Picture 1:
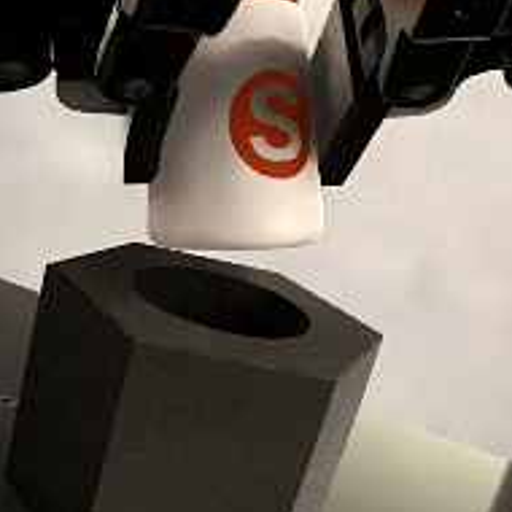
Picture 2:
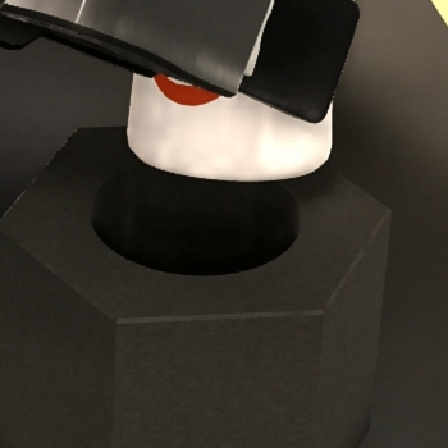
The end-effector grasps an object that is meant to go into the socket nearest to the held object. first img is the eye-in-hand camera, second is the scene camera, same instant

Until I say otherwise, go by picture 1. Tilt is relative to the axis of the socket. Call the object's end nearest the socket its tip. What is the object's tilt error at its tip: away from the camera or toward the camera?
The tip is off by 9° toward the camera.

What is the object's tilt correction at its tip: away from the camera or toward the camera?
The tip needs 9° away from the camera.

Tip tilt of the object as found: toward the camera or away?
As found, the tip is tilted 9° toward the camera.

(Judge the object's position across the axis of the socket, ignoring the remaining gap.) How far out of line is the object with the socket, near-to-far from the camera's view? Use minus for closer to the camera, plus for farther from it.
+6 mm

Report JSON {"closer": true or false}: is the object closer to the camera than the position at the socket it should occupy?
{"closer": false}

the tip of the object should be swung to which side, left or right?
left

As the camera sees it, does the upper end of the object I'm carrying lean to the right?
No

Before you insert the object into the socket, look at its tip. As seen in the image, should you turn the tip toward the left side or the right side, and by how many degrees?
The left side, 16 degrees
